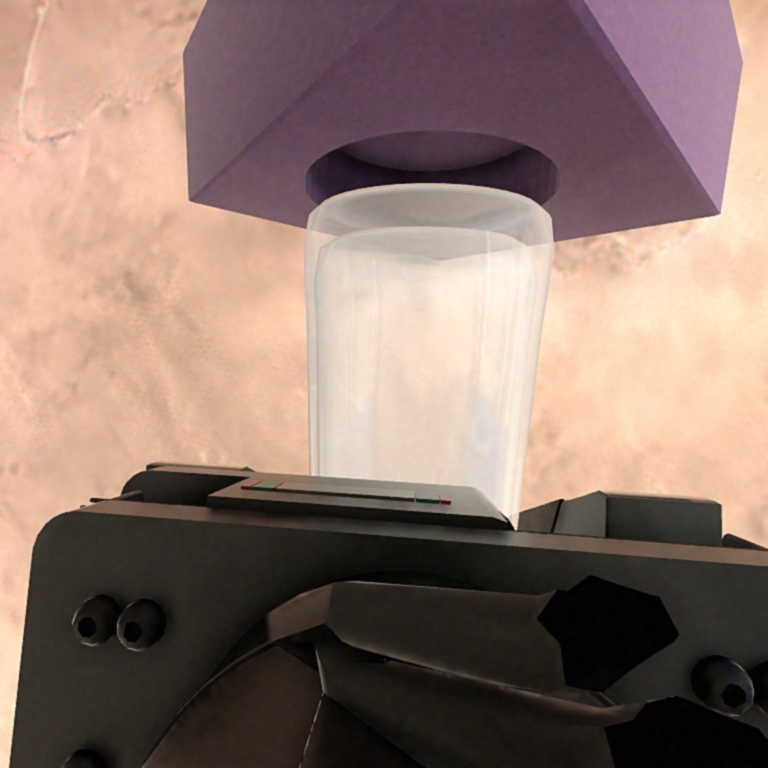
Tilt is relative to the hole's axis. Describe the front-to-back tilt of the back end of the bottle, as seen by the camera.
Leaning away from the camera
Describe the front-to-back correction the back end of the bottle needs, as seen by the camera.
Leaning toward the camera
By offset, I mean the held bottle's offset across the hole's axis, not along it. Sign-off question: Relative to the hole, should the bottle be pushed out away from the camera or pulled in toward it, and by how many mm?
Out away from the camera, 3.5 mm
